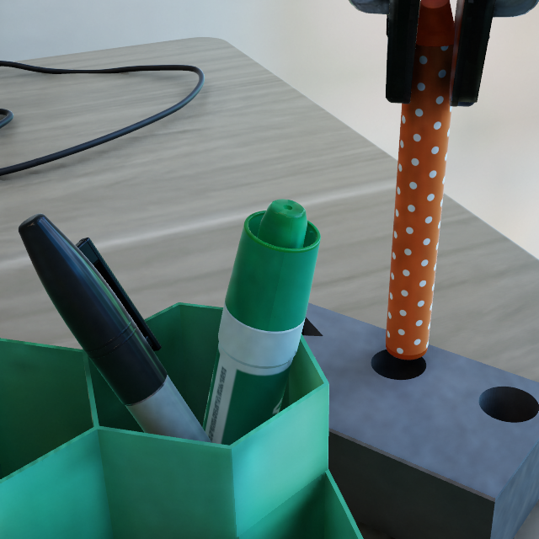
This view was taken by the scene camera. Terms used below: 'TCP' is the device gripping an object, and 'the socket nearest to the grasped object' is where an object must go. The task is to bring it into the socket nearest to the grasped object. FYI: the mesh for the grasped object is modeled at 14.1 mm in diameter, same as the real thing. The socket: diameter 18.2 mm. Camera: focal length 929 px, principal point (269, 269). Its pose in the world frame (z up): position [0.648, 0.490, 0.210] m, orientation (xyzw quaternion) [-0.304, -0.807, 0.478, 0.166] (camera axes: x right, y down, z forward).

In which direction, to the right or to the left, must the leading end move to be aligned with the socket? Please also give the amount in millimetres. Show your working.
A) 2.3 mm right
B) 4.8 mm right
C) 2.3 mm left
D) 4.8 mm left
Leading end at (406, 348), socket at (398, 363)
Gap along the axis ≈ 3.2 mm
Pushed straight in, it lands at (405, 355)
Its miss has a component of 6.9 px to the right
Scale that way ≈ 3.03 px/mm
Offset = 6.9 / 3.03 = 2.3 mm
Answer: C
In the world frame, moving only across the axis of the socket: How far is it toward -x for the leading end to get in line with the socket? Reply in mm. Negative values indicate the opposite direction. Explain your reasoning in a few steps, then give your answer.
Move to the right ≈ -2.3 mm, along [-0.65, 0.76, 0.00]
Move away from the viewer ≈ -4.9 mm, along [-0.76, -0.65, 0.00]
x: -2.3 × -0.65 + -4.9 × -0.76 = 5.2 mm
Answer: -5.2
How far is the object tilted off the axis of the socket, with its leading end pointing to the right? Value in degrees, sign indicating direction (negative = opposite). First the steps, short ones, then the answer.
Leading end at (406, 348)
50 mm back along its center line: (417, 218)
If it were straight, that would be at (414, 213)
The difference has a component of 3.3 px to the right
At about 3.3 px/mm, that's 3.3 / 3.3 = 1.0 mm
Its back end leans asin(1.0 / 50) = 1° that way, so its leading end points to the left
Answer: -1
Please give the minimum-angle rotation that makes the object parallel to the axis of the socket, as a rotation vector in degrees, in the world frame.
[3, -2, 0]
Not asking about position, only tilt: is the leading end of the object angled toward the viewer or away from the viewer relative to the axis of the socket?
away
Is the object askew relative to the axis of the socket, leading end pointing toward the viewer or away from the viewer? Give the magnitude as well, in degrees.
away, 4°
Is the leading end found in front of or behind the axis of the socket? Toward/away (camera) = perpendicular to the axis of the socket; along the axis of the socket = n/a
behind
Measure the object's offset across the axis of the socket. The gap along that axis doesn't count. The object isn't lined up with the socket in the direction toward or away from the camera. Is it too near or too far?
Too far
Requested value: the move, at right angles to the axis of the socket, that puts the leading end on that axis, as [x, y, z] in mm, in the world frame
[5.2, 1.4, 0.0]
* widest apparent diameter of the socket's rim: 56 px
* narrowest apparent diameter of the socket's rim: 31 px
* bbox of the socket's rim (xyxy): [371, 348, 426, 379]
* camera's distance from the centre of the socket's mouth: 31.3 cm
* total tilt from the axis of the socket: 4°
